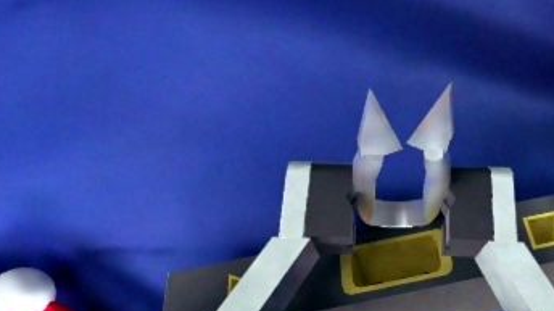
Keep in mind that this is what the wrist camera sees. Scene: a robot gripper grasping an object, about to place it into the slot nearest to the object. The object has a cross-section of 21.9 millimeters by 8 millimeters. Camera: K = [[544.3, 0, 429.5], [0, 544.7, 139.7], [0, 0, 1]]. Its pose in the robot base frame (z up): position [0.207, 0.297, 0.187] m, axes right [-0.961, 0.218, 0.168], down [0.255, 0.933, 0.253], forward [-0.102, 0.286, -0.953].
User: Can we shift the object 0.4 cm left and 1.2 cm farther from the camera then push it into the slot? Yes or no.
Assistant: No. That move goes the wrong way. Tilt the object's rear end 3 degrees left and 24 degrees farther from the camera, pivoting on its leading end. Turn it 9 degrees counterclockwise, as seen from its rear end. Shift the object 0.4 cm left and 1.2 cm closer to the camera. Then guide it straight in.
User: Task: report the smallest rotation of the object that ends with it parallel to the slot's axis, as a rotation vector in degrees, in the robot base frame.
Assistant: [24, 2, 3]
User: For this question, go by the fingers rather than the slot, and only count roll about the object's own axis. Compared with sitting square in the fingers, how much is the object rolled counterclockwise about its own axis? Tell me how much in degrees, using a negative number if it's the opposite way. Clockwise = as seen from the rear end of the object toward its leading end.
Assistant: 2
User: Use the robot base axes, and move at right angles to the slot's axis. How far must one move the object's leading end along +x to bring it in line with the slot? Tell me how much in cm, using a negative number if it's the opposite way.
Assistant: 0.4
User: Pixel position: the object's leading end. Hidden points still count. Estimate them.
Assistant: (397, 214)
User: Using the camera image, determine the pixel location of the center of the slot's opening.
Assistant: (395, 260)
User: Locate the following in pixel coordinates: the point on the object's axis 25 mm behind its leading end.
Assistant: (399, 198)
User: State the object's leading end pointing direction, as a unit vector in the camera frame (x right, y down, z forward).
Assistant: [-0.08, 0.31, 0.95]
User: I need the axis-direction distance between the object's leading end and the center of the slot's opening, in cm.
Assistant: 0.5
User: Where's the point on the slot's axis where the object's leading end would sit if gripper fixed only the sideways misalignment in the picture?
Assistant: (392, 252)
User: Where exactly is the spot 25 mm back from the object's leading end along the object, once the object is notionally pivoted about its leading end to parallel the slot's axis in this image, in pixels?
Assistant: (385, 165)
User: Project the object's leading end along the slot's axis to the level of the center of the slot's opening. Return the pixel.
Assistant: (399, 223)
